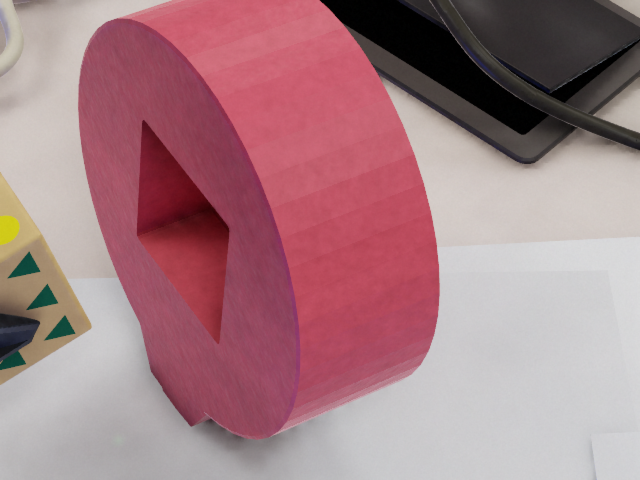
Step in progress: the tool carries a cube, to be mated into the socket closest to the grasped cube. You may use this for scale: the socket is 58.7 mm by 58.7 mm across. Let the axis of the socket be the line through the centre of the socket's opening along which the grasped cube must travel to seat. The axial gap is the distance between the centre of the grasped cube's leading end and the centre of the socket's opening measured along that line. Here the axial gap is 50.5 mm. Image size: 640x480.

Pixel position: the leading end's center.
(31, 225)
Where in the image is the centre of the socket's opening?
(180, 232)
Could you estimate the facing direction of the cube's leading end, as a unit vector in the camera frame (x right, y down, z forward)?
[0.84, -0.52, 0.14]
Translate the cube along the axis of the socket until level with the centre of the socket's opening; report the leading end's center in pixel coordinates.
(164, 177)
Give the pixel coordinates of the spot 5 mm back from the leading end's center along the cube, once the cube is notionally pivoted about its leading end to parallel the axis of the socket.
(17, 230)
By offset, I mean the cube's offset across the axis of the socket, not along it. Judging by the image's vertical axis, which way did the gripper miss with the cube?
Up
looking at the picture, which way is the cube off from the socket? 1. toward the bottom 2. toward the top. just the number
2
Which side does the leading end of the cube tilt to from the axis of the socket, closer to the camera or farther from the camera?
closer
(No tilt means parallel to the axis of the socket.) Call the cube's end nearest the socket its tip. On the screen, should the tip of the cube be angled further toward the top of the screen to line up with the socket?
No
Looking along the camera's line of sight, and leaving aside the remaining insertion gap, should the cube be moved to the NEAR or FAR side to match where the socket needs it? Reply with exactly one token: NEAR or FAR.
FAR
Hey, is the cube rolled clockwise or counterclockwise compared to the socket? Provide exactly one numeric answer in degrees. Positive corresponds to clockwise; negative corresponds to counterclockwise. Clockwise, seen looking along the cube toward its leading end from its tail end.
-1
